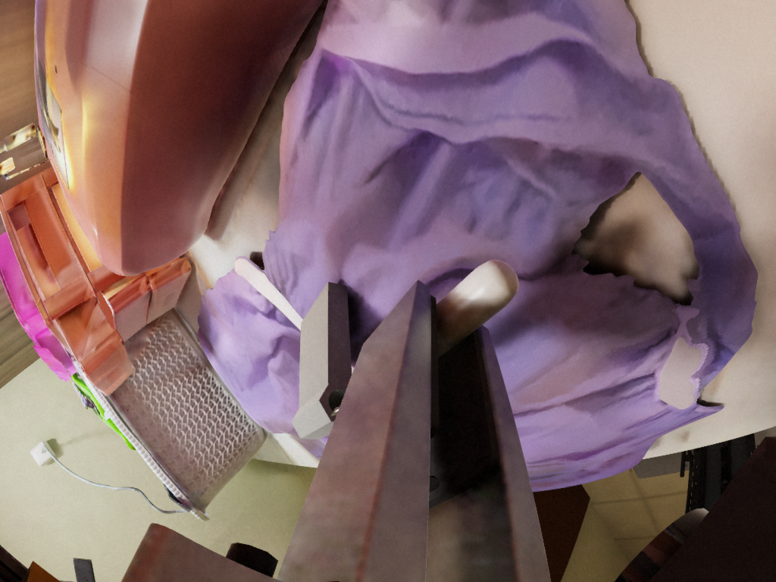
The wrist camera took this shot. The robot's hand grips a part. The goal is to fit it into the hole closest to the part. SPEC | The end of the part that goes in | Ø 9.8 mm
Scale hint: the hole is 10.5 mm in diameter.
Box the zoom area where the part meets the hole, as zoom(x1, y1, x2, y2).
zoom(290, 370, 390, 470)
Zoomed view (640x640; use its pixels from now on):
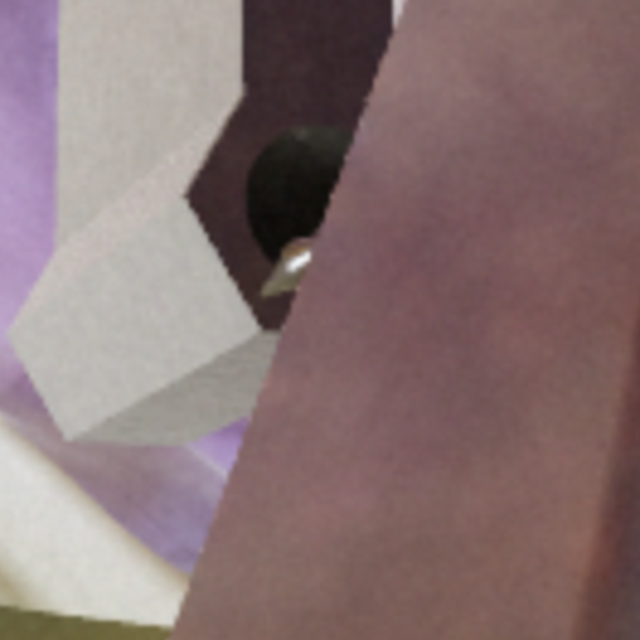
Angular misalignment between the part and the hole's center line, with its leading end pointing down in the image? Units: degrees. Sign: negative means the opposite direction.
7
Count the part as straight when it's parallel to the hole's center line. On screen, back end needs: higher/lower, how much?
Lower, 7°
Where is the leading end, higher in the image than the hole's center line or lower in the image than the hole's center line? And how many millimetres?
Lower, 6.8 mm
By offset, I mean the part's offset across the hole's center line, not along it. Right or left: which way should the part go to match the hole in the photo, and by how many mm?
Right, 4.7 mm
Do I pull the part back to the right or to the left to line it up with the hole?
right
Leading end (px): x=262, y=294
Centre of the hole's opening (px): x=327, y=207
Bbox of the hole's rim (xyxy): [245, 124, 407, 291]
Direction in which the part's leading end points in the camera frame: [-0.53, 0.57, 0.62]
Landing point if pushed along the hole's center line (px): x=246, y=304
